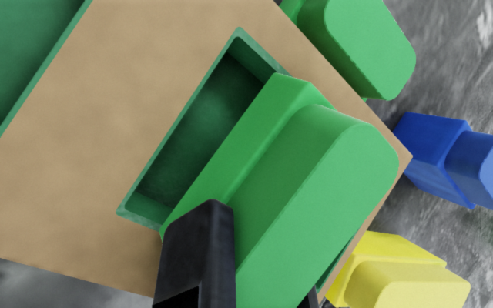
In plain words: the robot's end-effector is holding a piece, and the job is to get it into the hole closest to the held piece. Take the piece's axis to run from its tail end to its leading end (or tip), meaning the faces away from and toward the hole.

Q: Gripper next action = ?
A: Swing the piece's tail end 7° toward the top of the picture, pivoting on its leading end. Shift the piece 8.4 mm to the left and 9.6 mm toward the top of the picture. Then slide it straight in.
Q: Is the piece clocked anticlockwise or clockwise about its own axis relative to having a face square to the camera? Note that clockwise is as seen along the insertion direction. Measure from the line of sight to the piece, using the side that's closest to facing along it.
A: Anticlockwise
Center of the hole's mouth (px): (220, 146)
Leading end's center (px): (248, 173)
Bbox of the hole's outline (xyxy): [122, 34, 302, 243]
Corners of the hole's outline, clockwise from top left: (237, 34), (302, 95), (205, 243), (122, 208)
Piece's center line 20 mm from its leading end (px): (278, 204)
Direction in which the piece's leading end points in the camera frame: [-0.42, -0.38, 0.82]
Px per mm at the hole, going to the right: 2.8
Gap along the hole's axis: 4.4 mm
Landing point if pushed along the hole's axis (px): (243, 170)
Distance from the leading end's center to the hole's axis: 12.8 mm
